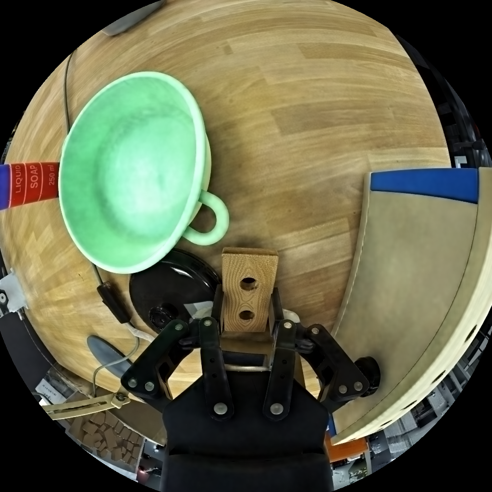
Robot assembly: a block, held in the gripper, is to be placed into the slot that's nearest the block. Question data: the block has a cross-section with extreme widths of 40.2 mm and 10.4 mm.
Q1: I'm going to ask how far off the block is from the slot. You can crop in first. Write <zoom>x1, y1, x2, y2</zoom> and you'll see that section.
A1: <zoom>140, 240, 350, 450</zoom>
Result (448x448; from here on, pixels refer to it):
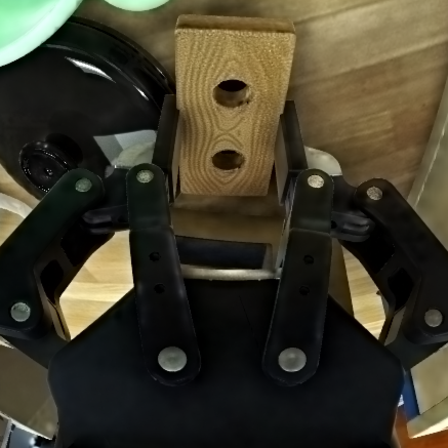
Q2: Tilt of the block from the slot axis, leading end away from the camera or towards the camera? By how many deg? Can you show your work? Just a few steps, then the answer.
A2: If it were straight, the block would be seen about 47° from end-on
It's seen about 37° from end-on
Its tail end leans 47 - 37 = 10° towards the camera, so its leading end points away from the camera
So: Away, 10°
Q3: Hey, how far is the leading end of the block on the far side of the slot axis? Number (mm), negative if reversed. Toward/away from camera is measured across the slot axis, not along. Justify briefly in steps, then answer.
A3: Leading end at [223, 187], slot at [219, 253]
Gap along the axis ≈ 30.4 mm
Pushed straight in, it lands at [221, 228]
Its miss has a component of 25.7 px away from the camera
Scale that way ≈ 1.47 px/mm
Offset = 25.7 / 1.47 = 17.5 mm
So: +17.5
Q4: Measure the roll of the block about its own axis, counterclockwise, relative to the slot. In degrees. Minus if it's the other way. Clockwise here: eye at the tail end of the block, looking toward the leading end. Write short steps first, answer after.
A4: Across its leading end, its midline runs from [181, 185] to [265, 188]
Matched to the slot, that would run from [182, 183] to [265, 191]
So it's rolled about 5° counterclockwise
So: +5
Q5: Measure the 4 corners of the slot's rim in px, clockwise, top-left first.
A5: [175, 236], [266, 244], [266, 269], [169, 260]
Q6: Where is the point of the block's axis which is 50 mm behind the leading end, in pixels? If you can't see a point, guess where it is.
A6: [229, 111]
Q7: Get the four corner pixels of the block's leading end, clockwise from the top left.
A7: [182, 177], [265, 180], [266, 197], [180, 194]
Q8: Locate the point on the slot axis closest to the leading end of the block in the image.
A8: [222, 214]
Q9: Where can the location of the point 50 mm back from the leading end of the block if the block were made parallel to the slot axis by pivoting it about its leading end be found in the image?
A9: [229, 98]
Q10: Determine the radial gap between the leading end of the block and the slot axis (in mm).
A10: 17.5 mm
